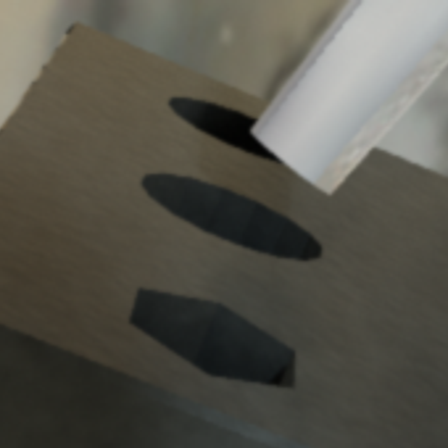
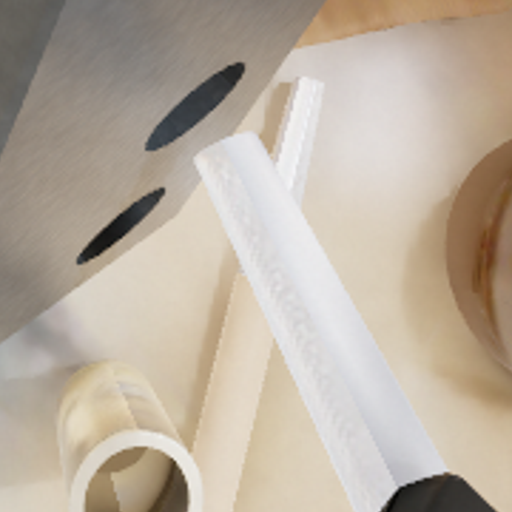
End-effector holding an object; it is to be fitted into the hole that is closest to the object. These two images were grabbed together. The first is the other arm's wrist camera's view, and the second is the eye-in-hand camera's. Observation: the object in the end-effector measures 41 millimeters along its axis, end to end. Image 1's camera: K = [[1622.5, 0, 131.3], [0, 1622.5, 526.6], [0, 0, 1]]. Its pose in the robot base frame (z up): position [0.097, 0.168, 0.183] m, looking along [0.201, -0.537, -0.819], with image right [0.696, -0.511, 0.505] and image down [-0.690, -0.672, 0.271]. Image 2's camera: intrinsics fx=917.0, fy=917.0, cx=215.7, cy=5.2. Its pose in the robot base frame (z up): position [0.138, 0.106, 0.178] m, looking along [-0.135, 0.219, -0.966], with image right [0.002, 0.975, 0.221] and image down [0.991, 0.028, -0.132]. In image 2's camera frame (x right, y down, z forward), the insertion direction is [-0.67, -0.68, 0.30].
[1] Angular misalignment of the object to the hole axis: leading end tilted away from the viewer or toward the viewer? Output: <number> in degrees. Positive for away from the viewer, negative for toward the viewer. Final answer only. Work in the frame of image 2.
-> +8
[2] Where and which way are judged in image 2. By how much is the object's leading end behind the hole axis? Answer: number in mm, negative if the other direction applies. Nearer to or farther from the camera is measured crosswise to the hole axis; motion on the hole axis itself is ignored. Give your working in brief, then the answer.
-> Image 2: leading end at x=224, y=145, hole at x=196, y=106
Image 1: leading end at x=289, y=163, hole at x=232, y=216
Let g be the gap along the axis, d the offset away from image 2's camera, and s the offset to the right in image 2
s ≈ -0.5 mm
In image 2 it looks 4.1 mm out along the axis: 0.97 g + 0.23 d = 4.1
In image 1 it looks 1.9 mm across the axis (right is positive): -0.72 d - 0.69 s = 1.9
Solving: g = 4.7 mm, d = -2.2 mm
=> -2.2
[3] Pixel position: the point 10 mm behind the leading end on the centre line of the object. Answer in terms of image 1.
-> x=398, y=32
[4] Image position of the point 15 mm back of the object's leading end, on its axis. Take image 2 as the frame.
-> x=306, y=305
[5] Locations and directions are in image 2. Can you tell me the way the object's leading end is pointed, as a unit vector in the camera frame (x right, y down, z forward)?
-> [-0.43, -0.79, 0.44]
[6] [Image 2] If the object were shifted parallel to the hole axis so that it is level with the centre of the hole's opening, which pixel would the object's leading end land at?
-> x=188, y=106
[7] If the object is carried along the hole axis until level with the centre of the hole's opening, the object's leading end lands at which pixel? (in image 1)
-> x=258, y=232
